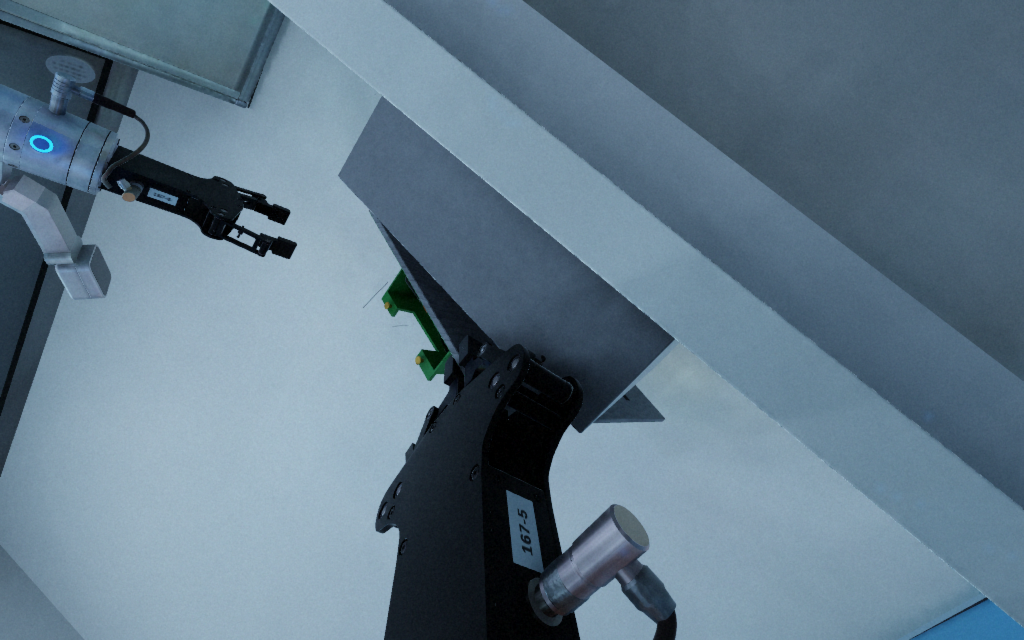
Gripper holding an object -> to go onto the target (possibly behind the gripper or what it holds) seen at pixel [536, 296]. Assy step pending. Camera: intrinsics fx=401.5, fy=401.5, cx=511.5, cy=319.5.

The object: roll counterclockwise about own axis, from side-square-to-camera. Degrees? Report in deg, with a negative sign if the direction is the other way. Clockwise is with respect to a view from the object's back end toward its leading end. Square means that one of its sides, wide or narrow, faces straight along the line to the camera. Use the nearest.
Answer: 33
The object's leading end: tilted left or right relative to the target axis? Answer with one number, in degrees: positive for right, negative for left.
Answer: 1
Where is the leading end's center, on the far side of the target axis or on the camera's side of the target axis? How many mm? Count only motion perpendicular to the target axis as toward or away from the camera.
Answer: Hard to tell from this view: probably between 13 mm to the camera's side and 1 mm to the far side. A closer look or another angle would help.
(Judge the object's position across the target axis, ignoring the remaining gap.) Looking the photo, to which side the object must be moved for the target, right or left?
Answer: Left
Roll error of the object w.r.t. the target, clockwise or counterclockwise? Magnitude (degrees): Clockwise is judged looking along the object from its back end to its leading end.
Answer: Counterclockwise, 17°
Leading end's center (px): (535, 325)
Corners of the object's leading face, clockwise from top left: (371, 206), (550, 288), (665, 418), (498, 419)
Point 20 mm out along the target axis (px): (520, 315)
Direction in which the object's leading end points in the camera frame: [0.61, -0.72, -0.31]
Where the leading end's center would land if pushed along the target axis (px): (548, 309)
